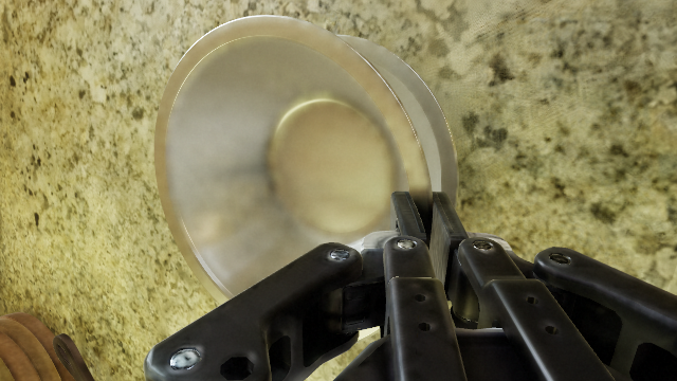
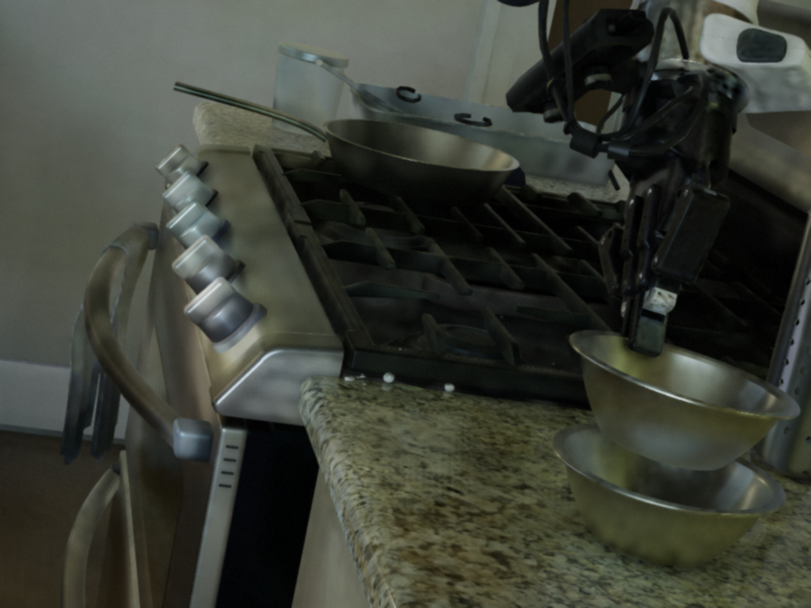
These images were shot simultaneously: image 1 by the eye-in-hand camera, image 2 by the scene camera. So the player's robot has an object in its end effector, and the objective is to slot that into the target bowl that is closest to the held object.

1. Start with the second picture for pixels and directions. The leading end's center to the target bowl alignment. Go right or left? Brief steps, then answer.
Leading end at (659, 447), target bowl at (668, 466)
Gap along the axis ≈ 8.5 mm
Pushed straight in, it lands at (656, 460)
Its miss has a component of 13.0 px left
Scale that way ≈ 1.7 px/mm
Offset = 13.0 / 1.7 = 7.6 mm
Final answer: Right

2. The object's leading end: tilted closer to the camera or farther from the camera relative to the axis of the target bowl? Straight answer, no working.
Closer

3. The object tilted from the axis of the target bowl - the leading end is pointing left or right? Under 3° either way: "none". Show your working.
Leading end at (659, 447)
30 mm back along its center line: (674, 400)
If it were straight, that would be at (671, 400)
The difference has a component of 3.6 px right
At about 1.71 px/mm, that's 3.6 / 1.71 = 2.1 mm
Its back end leans asin(2.1 / 30) = 4° that way, so its leading end points left
Final answer: Left

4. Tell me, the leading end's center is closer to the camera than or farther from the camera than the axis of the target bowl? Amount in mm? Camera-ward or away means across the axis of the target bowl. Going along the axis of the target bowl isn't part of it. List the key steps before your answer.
The second picture: leading end at (659, 447), target bowl at (668, 466)
The first picture: leading end at (329, 170), target bowl at (325, 174)
Let g be the gap along the axis, d the offset away from the second picture's camera, and s the offset to the right in the second picture
s ≈ -7.7 mm
In the second picture it looks 9.5 mm out along the axis: 0.95 g + 0.3 d = 9.5
In the first picture it looks -1.5 mm across the axis (down is positive): 0.74 d + 0.67 s = -1.5
Solving: g = 8.4 mm, d = 4.9 mm
Final answer: Farther, 4.9 mm
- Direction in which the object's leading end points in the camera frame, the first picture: [0.51, -0.25, 0.82]
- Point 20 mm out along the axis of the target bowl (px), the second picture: (676, 434)
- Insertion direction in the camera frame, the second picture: [-0.19, 0.95, 0.24]
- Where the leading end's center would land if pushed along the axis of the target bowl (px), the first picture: (338, 167)
